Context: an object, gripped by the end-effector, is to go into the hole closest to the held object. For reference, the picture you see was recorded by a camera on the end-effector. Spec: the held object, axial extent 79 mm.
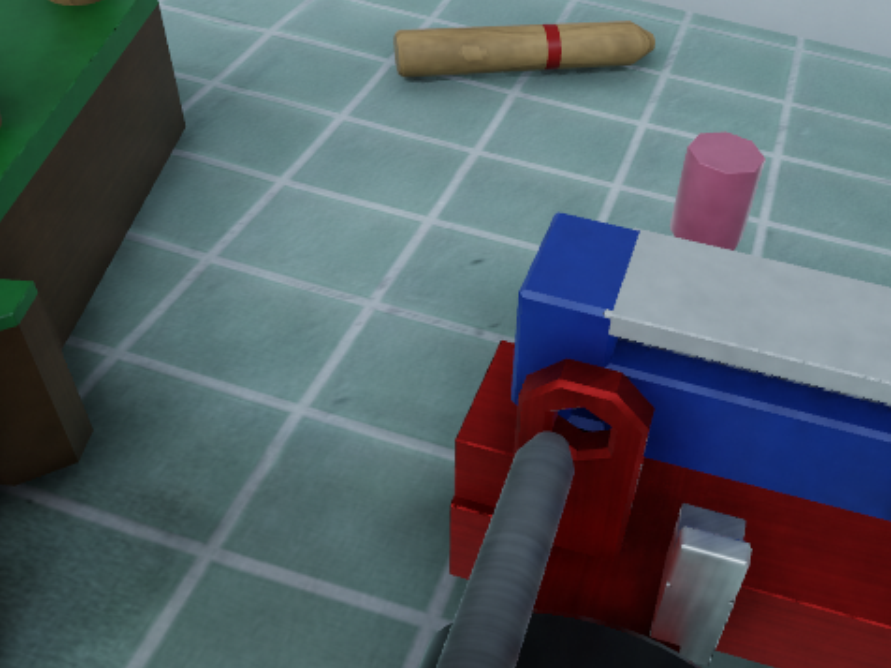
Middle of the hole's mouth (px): (579, 434)
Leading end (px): (552, 441)
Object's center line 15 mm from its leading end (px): (520, 534)
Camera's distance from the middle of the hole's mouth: 13.3 cm
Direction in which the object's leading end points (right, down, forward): [0.23, -0.64, 0.74]
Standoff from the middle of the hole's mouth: 7.3 mm
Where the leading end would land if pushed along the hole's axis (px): (566, 402)
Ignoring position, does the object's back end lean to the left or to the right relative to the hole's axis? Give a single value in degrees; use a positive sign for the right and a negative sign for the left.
1
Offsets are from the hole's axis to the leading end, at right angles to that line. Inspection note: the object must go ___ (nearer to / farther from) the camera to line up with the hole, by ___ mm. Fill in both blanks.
Farther from, 5.8 mm
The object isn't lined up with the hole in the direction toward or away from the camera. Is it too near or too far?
Too near
